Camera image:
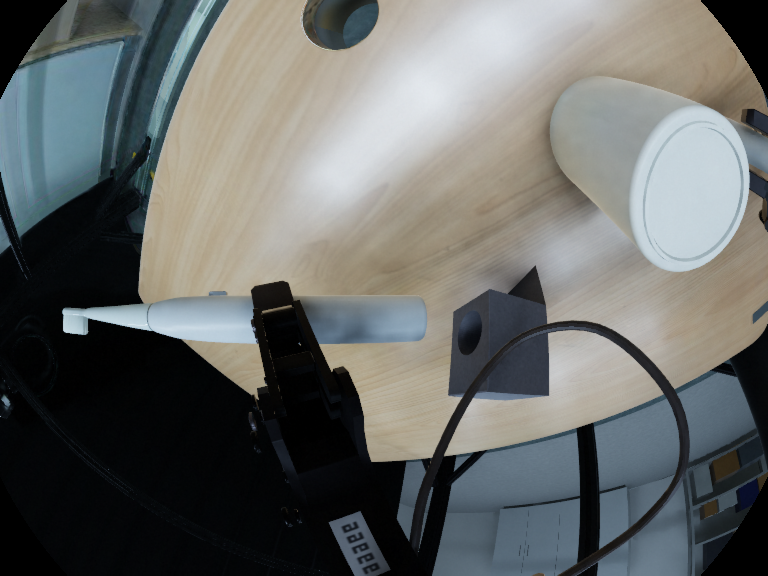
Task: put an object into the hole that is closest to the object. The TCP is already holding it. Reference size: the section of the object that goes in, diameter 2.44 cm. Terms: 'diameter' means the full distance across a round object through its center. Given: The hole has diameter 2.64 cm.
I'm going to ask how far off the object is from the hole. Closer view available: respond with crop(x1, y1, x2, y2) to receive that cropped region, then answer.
crop(220, 160, 520, 460)
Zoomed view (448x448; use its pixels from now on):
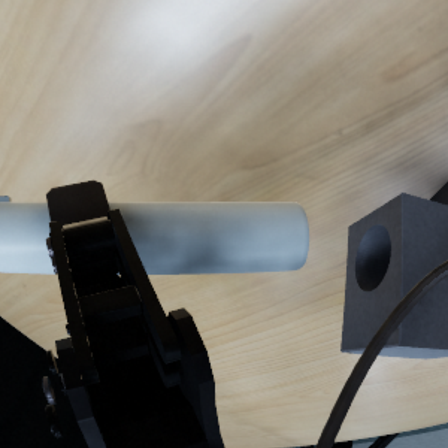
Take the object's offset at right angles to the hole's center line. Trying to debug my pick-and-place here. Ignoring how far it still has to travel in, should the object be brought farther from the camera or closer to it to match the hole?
Farther
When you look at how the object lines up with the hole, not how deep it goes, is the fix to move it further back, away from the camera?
Yes
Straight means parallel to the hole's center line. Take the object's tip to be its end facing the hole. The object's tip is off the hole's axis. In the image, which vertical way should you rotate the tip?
Down
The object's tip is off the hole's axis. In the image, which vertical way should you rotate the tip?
Down
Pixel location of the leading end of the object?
(298, 236)
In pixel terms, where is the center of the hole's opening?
(372, 257)
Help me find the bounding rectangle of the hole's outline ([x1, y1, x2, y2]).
[355, 224, 391, 291]
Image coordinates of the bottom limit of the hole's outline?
(364, 291)
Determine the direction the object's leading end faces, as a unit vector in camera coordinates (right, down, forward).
[0.98, 0.00, 0.22]
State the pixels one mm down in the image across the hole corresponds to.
2.6
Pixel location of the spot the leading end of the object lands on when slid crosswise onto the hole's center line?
(294, 241)
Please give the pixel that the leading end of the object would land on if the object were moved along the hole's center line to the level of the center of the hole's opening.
(377, 252)
